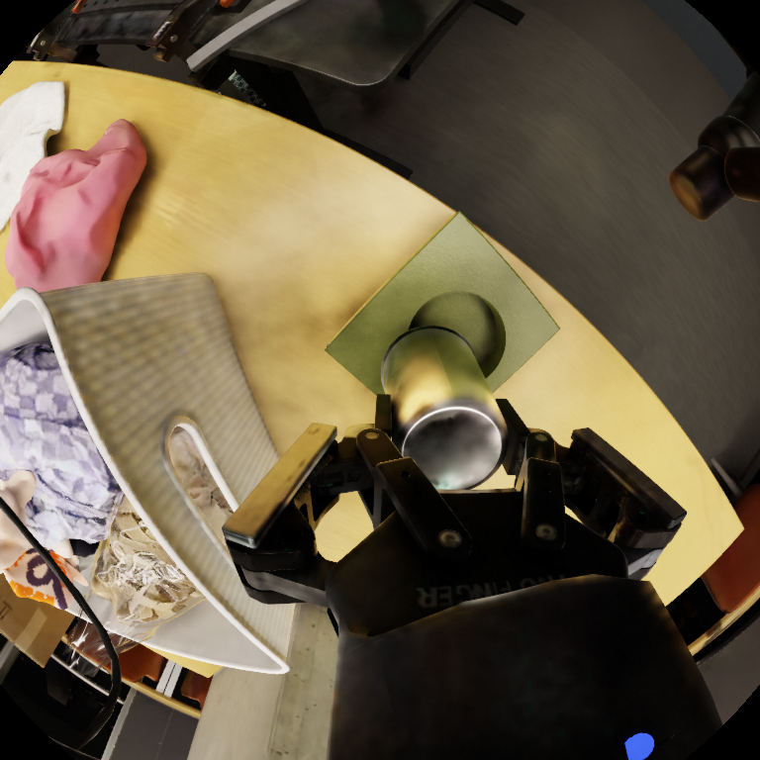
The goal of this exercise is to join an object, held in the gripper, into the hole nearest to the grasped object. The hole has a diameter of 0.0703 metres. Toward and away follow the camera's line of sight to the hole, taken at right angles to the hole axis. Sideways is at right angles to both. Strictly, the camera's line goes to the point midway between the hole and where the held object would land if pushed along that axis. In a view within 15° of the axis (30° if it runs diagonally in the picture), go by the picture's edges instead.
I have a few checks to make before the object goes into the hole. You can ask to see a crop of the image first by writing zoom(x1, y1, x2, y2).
zoom(300, 180, 600, 480)
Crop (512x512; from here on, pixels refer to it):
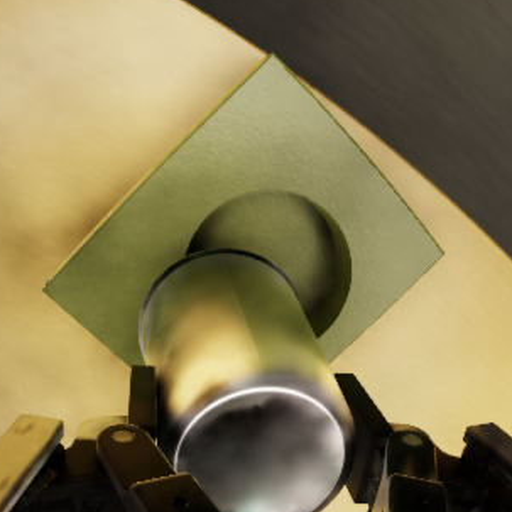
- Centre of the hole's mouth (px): [269, 276]
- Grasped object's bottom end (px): [222, 329]
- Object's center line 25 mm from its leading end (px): [230, 356]
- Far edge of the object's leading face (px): [256, 394]
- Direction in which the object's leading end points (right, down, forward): [0.03, -0.38, 0.92]
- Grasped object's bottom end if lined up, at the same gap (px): [276, 285]
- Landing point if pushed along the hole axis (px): [218, 318]

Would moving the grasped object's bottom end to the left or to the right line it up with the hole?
Right

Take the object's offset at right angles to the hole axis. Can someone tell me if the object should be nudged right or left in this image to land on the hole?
It should be nudged right.

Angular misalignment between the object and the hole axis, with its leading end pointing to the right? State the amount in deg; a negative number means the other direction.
1

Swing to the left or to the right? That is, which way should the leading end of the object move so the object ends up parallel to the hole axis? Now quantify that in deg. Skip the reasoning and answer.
1° left

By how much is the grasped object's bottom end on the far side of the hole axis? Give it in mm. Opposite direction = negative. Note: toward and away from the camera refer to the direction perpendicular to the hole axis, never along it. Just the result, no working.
6.3

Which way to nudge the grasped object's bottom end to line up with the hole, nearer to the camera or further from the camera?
Nearer
